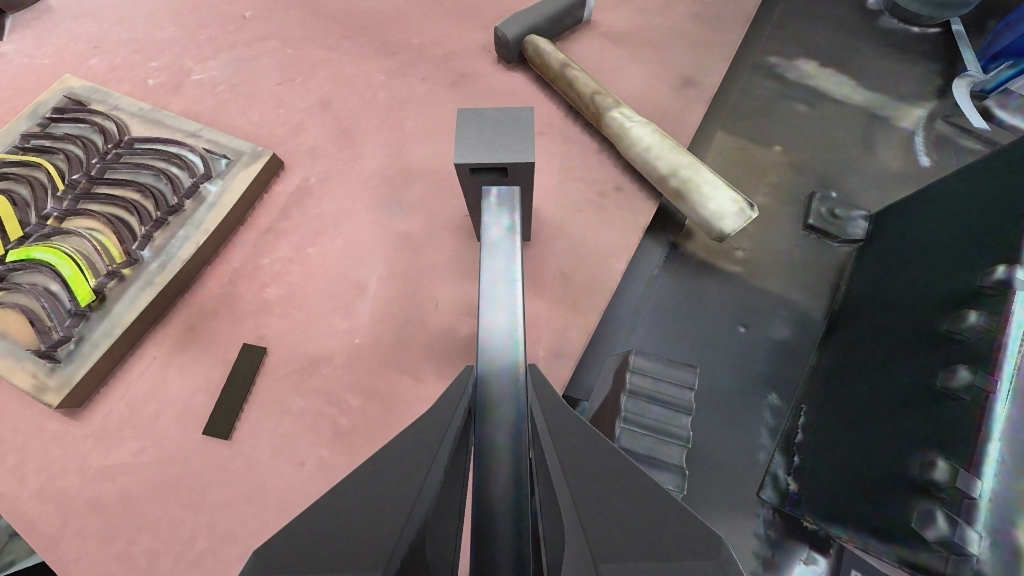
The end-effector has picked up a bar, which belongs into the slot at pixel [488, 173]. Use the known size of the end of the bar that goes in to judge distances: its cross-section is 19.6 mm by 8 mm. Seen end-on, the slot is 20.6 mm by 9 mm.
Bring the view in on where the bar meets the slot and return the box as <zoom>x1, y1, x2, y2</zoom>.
<zoom>390, 90, 640, 340</zoom>
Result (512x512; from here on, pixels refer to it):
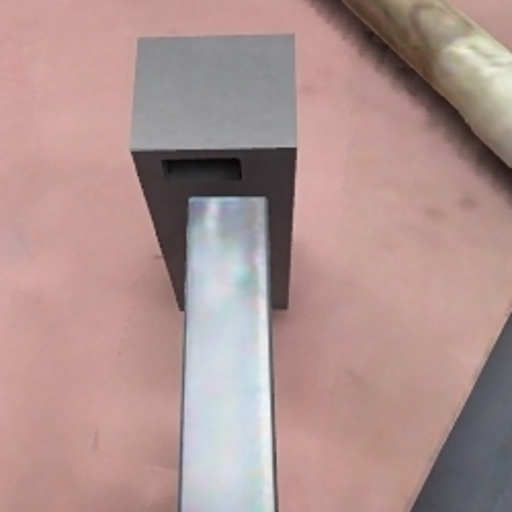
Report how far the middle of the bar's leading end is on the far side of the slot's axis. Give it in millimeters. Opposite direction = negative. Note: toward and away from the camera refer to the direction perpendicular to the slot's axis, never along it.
-4.5
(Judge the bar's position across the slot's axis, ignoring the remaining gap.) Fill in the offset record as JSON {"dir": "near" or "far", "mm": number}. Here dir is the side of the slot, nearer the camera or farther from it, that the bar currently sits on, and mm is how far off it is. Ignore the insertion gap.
{"dir": "near", "mm": 4.5}
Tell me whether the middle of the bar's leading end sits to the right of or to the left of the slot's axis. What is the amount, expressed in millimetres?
Right, 7.0 mm
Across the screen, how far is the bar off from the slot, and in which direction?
7.0 mm to the right
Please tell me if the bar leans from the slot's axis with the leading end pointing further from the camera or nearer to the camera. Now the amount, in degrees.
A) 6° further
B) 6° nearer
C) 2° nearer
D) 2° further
A
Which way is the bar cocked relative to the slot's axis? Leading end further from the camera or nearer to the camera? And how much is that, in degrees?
Further, 6°
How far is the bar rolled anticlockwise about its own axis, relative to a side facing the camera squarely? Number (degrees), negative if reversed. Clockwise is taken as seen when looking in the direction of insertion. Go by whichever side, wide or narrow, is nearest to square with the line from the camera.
2
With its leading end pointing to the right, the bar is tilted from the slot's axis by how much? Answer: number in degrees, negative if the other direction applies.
-1
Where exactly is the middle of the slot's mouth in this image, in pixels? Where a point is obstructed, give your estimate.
(202, 170)
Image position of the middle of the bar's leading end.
(228, 205)
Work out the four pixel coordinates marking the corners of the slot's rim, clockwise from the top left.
(160, 159), (240, 157), (241, 180), (165, 182)
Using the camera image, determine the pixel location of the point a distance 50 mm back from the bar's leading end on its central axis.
(228, 385)
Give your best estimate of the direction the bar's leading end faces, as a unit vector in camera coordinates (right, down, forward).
[-0.01, -0.91, 0.41]
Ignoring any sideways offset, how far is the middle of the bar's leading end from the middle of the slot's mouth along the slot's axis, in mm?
13.8 mm
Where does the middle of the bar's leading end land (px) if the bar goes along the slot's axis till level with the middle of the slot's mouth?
(229, 160)
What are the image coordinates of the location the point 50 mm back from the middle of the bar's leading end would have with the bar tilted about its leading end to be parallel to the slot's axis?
(225, 394)
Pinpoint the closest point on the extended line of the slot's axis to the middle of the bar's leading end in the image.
(200, 215)
